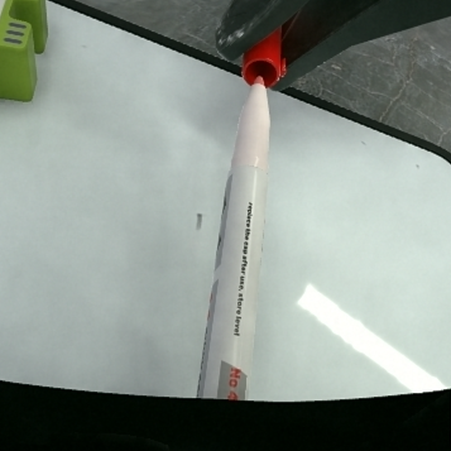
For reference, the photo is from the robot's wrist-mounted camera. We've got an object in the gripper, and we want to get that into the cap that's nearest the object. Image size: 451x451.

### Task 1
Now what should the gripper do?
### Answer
Swing the object's back end 3 degrees to the right and 7 degrees toward the viewer, pivoting on its leading end. Then guide it straight in.
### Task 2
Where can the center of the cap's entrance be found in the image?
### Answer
(261, 74)
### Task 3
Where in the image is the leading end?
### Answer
(259, 77)
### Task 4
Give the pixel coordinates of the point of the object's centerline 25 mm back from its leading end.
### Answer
(251, 151)
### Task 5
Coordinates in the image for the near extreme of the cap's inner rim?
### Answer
(261, 60)
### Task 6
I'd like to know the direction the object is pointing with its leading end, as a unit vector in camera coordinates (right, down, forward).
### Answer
[0.08, -0.89, 0.46]
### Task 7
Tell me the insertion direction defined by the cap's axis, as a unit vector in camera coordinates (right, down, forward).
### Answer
[0.03, -0.83, 0.56]
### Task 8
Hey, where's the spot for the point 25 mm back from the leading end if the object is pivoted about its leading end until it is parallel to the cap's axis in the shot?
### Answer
(256, 143)
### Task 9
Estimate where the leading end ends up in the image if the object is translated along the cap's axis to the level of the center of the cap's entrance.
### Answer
(259, 73)
